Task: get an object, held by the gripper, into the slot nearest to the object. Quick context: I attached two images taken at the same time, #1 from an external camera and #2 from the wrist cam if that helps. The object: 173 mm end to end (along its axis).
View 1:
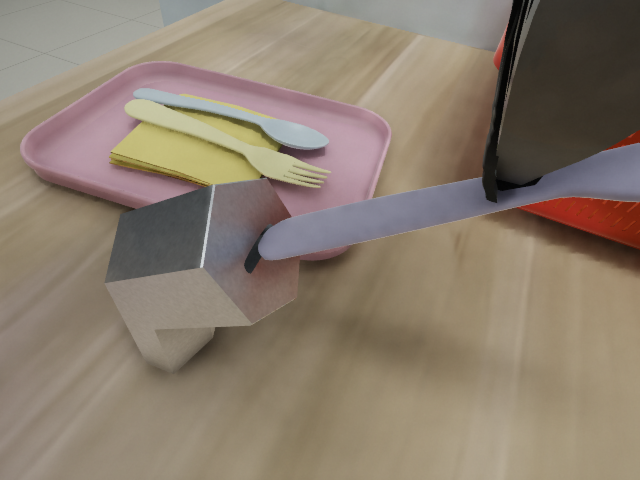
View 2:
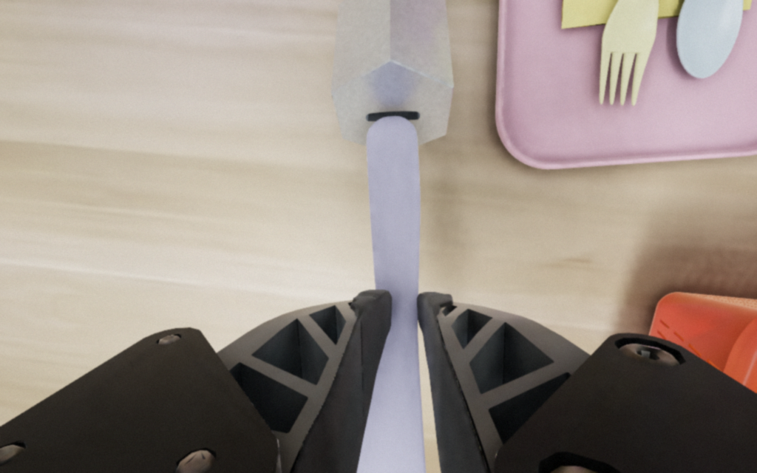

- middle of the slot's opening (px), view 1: (260, 246)
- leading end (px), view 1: (262, 240)
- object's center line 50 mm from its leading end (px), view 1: (403, 213)
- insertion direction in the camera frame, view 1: [-0.83, 0.15, 0.54]
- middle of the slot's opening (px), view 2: (392, 116)
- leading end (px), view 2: (392, 117)
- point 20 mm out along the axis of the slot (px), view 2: (392, 156)
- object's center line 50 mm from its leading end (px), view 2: (392, 231)
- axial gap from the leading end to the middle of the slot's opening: 2.9 mm
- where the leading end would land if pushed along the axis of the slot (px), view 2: (392, 111)
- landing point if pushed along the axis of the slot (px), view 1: (256, 241)

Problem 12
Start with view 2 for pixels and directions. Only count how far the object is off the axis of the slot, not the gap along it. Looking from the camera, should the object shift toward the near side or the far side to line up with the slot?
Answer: Far side

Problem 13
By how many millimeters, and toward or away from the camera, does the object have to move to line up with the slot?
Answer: 2.5 mm away from the camera.

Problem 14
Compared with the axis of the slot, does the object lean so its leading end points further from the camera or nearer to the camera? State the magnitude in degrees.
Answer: 0°

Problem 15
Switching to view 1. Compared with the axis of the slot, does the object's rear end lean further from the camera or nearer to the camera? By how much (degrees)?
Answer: 0°
